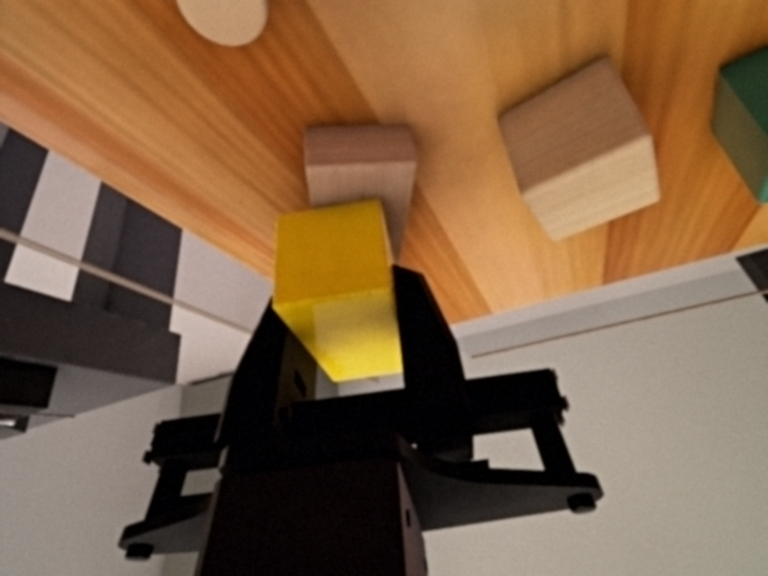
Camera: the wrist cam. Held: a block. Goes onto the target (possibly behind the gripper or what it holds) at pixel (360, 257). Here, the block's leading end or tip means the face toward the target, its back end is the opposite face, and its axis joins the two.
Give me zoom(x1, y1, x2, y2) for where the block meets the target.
zoom(180, 150, 480, 450)
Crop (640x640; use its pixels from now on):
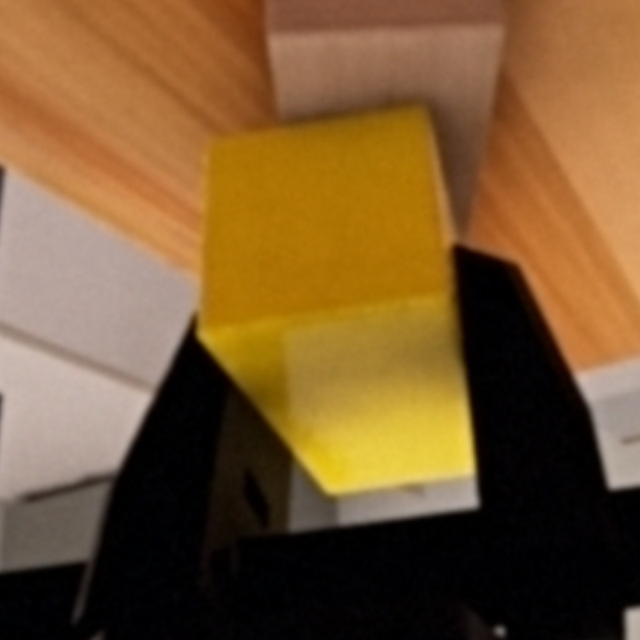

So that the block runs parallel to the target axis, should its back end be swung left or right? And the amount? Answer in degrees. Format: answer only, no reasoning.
1° right

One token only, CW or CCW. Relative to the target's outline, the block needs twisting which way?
CW

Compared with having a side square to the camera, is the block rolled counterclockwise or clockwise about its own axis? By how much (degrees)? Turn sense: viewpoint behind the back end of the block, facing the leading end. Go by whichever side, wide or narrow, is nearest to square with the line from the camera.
10° counterclockwise

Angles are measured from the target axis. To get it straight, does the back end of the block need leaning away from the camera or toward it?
Away from the camera

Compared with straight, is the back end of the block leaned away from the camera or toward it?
Toward the camera

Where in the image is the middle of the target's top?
(385, 229)

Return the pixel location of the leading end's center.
(363, 245)

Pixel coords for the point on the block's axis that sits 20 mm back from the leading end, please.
(371, 356)

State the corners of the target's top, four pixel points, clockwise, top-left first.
(263, 37), (511, 26), (452, 335), (313, 345)

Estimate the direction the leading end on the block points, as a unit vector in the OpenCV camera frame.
[-0.10, -0.86, 0.51]

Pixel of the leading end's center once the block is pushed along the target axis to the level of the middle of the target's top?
(362, 229)
